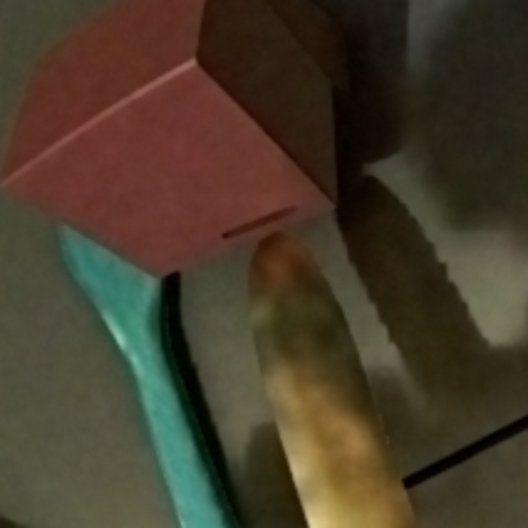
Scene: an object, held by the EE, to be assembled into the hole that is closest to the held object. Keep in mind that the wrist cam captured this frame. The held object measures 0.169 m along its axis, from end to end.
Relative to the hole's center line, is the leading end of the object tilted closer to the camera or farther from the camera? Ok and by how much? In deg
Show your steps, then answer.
If it were straight, the object would be seen about 55° from end-on
It's seen about 62° from end-on
Its tail end leans 62 - 55 = 7° farther from the camera, so its leading end points closer to the camera
Answer: 7° closer
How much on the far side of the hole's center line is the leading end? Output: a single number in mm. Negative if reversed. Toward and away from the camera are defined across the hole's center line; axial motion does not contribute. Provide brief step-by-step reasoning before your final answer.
Leading end at [268, 235], hole at [259, 222]
Gap along the axis ≈ 1.1 mm
Pushed straight in, it lands at [268, 231]
Its miss has a component of 8.4 px farther from the camera
Scale that way ≈ 3.22 px/mm
Offset = 8.4 / 3.22 = 2.6 mm
Answer: +2.6
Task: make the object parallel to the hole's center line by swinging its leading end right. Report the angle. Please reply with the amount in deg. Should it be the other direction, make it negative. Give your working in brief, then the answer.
Leading end at [268, 235]
30 mm back along its center line: [315, 391]
If it were straight, that would be at [271, 391]
The difference has a component of 44.7 px right
At about 6.14 px/mm, that's 44.7 / 6.14 = 7.3 mm
Its tail end leans asin(7.3 / 30) = 14° that way, so its leading end points left
Answer: +14
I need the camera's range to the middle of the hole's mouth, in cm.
11.9 cm
